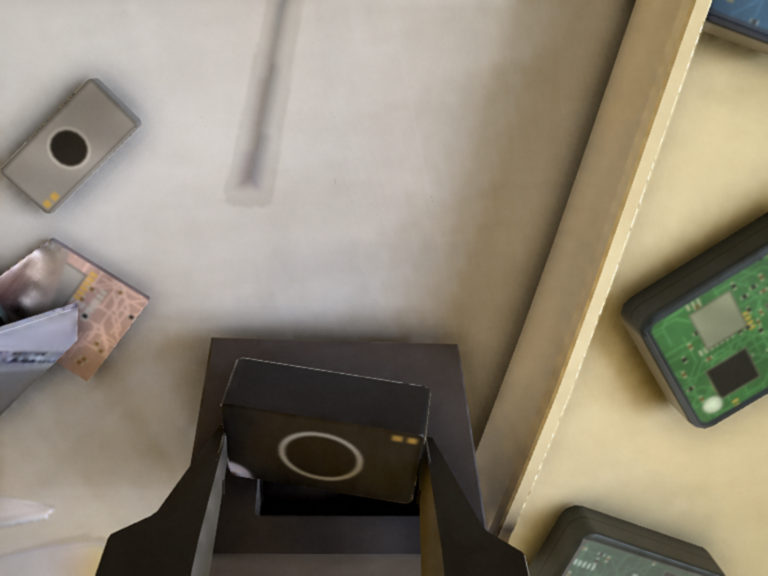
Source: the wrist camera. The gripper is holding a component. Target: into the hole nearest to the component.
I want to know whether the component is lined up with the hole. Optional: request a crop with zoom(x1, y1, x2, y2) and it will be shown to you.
zoom(180, 166, 590, 576)
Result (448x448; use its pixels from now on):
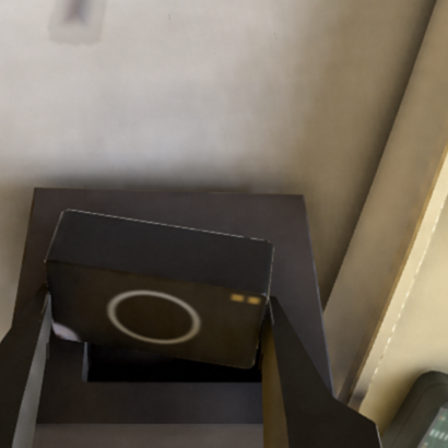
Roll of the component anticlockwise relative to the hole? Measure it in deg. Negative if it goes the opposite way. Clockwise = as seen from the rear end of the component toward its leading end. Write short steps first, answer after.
Across its leading end, its midline runs from [60, 312] to [255, 344]
Matched to the hole, that would run from [57, 327] to [256, 329]
So it's rolled about 10° clockwise
Answer: -10
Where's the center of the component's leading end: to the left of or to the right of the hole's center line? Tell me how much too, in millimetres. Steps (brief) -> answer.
Leading end at [157, 328], hole at [182, 354]
Gap along the axis ≈ 7.7 mm
Pushed straight in, it lands at [156, 350]
Its miss has a component of 26.2 px to the left
Scale that way ≈ 5.31 px/mm
Offset = 26.2 / 5.31 = 4.9 mm
Answer: Left, 4.9 mm
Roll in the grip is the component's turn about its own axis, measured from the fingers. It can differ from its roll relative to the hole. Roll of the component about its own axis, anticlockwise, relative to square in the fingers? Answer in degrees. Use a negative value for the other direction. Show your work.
Across its leading end, its midline runs from [60, 312] to [255, 344]
Square in the fingers, that would run from [58, 324] to [256, 332]
So it's rolled about 8° clockwise
Answer: -8
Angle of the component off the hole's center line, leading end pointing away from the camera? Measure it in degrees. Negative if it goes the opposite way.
1
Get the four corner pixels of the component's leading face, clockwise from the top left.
[68, 287], [258, 318], [252, 371], [52, 338]
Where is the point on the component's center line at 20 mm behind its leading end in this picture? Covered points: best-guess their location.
[161, 263]
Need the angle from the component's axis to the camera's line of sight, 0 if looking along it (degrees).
31°
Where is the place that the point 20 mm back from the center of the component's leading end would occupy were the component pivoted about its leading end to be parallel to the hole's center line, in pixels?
[162, 261]
